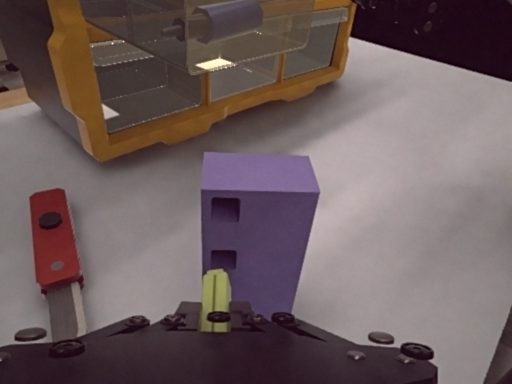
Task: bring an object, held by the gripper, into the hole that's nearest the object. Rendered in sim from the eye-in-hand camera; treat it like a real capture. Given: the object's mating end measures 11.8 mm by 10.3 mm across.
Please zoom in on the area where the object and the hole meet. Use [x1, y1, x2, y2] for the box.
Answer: [140, 220, 280, 360]
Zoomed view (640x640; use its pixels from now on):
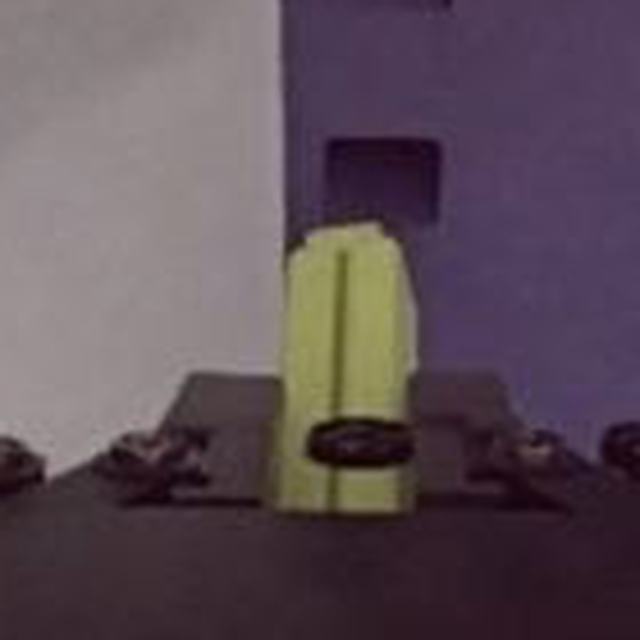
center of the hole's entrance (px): (382, 183)
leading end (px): (352, 257)
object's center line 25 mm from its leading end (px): (344, 485)
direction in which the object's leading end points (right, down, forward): [-0.06, -0.57, 0.82]
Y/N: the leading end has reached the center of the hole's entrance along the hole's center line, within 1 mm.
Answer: no
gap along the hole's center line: 0.0127 m
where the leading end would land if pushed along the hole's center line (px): (355, 158)
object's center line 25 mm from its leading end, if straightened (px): (344, 495)
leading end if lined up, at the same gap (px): (381, 282)
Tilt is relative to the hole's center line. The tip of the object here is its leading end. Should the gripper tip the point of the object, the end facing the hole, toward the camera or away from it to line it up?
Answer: Toward the camera
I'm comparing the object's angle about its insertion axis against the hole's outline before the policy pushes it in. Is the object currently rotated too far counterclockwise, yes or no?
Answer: Yes.
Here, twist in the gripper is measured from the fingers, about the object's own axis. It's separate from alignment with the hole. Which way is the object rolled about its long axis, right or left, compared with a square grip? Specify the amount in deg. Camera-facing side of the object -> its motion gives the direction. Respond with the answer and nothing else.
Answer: left, 12°
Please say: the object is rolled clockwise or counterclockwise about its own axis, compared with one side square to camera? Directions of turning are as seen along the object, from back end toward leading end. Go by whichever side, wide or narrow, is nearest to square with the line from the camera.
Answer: counterclockwise
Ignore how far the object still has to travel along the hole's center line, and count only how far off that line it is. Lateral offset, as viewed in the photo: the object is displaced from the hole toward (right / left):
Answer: Left
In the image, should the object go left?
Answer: No
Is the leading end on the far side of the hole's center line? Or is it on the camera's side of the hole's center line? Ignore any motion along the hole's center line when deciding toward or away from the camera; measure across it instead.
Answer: camera's side
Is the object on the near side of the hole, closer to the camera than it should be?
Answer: Yes
